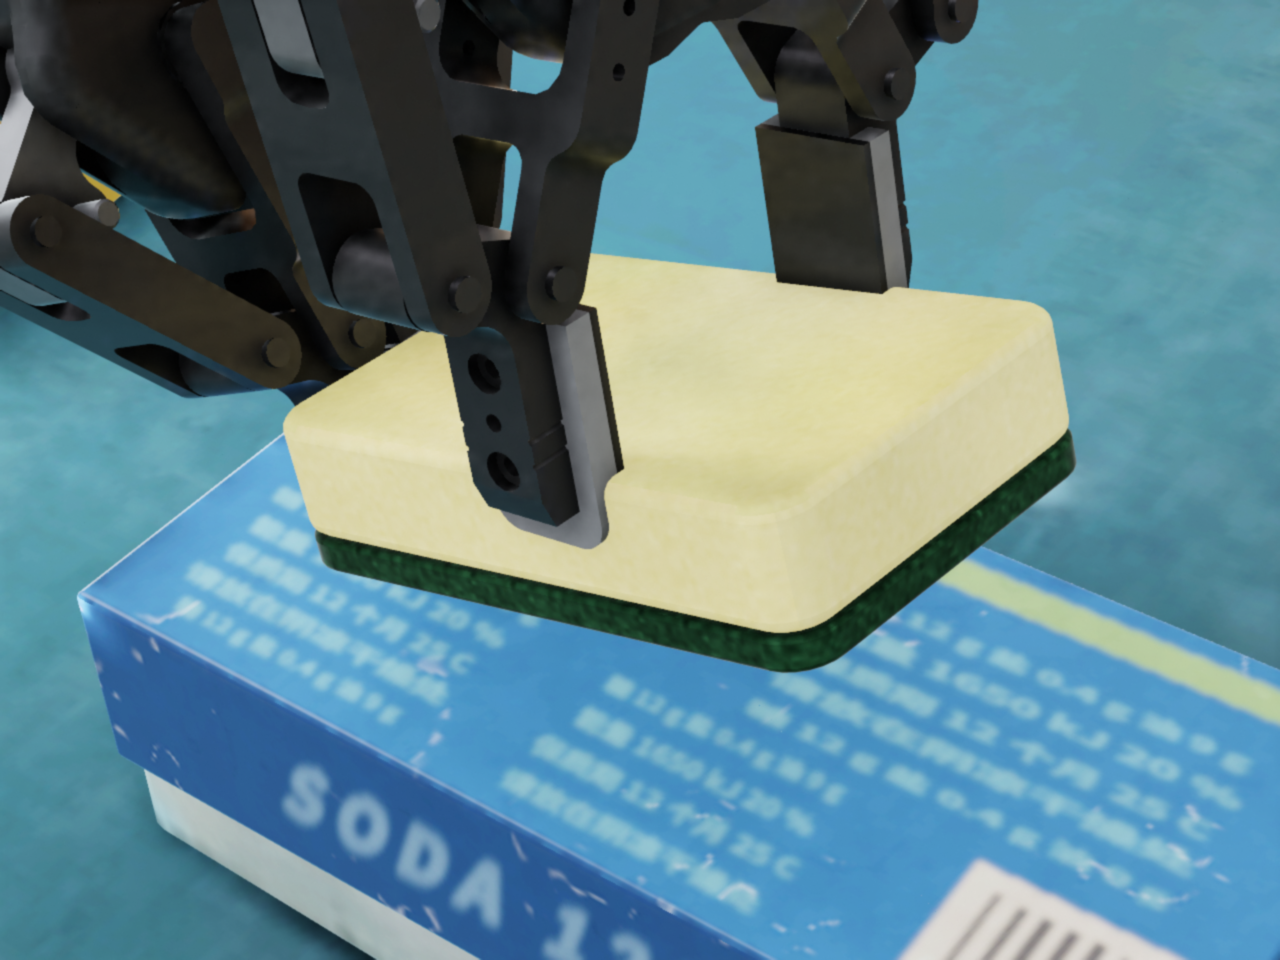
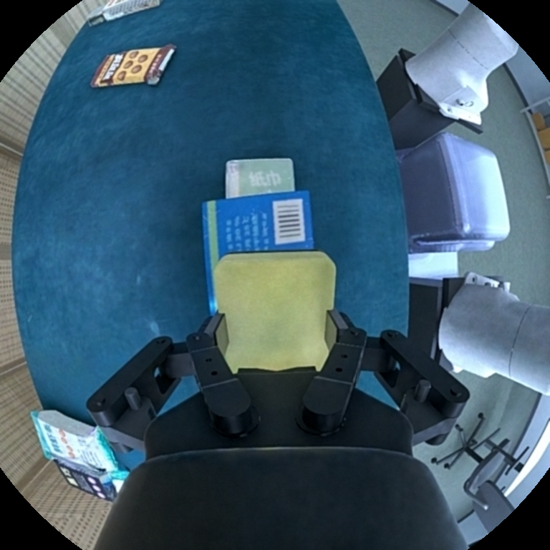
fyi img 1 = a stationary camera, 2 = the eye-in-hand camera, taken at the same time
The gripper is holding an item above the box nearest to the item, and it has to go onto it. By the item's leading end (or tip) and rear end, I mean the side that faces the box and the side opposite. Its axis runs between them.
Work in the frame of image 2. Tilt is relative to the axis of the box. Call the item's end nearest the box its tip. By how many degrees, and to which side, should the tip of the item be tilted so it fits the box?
5° to the left
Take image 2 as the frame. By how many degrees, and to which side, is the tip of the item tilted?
5° to the right
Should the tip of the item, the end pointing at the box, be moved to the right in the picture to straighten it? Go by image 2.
No
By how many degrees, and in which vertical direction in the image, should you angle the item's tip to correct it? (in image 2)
16° down
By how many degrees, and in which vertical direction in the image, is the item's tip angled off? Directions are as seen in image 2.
16° up
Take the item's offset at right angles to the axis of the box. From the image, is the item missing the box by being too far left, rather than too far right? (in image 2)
No
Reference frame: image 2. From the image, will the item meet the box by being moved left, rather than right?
Yes
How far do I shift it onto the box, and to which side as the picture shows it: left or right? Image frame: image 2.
6 mm to the left
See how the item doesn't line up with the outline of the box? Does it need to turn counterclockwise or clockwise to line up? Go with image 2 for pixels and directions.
counterclockwise
